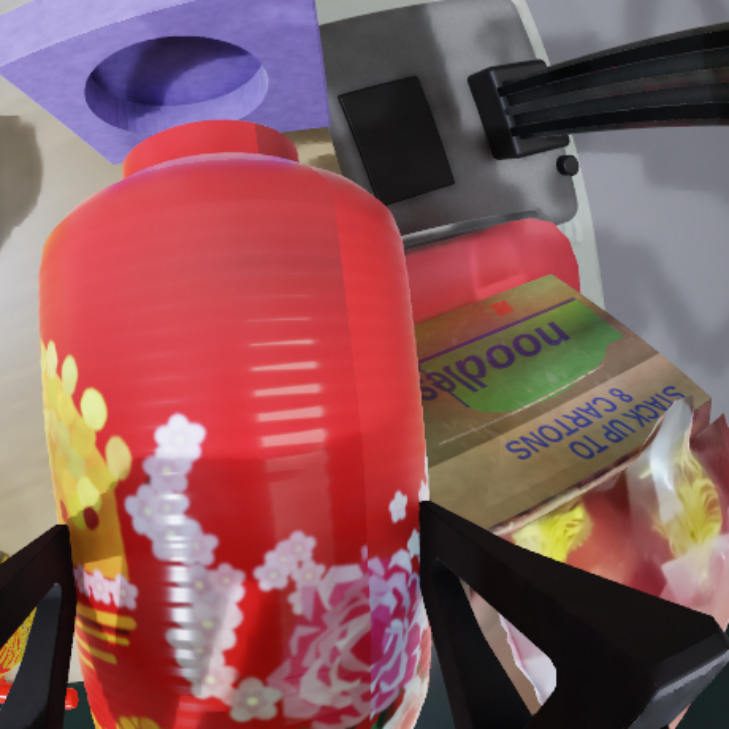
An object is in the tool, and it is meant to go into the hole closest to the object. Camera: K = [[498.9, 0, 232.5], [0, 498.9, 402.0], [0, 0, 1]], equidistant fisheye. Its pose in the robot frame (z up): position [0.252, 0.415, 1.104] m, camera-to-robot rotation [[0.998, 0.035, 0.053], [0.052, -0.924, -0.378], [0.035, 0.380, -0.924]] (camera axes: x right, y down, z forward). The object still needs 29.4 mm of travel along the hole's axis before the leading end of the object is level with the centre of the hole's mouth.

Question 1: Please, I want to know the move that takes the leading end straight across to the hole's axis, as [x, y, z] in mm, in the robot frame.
[-9.5, -0.9, 0.5]
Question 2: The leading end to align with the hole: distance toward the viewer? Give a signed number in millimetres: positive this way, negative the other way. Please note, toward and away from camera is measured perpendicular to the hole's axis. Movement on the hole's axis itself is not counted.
0.2
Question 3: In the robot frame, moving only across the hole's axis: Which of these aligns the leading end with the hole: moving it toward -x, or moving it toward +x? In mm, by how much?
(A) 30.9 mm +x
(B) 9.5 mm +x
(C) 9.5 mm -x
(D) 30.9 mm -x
C
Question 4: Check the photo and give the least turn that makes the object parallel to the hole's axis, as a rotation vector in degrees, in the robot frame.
[2, 0, -1]
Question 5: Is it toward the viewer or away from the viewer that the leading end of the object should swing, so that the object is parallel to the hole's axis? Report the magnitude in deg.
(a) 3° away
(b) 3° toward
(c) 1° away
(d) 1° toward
b
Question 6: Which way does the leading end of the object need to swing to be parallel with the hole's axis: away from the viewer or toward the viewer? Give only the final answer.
toward
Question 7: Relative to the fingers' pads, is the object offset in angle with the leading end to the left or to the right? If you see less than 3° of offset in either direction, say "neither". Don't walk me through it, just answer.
neither
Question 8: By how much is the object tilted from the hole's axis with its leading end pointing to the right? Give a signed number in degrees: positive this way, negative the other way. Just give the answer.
-1
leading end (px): (210, 164)
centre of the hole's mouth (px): (177, 92)
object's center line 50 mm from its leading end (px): (224, 314)
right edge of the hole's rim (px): (269, 88)
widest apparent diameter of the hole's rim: 184 px
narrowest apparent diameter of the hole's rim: 99 px
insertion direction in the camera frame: [-0.08, -1.00, -0.03]
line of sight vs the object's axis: 62°
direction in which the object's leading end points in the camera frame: [-0.09, -1.00, 0.01]
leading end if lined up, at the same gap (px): (180, 166)
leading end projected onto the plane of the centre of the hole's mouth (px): (205, 91)
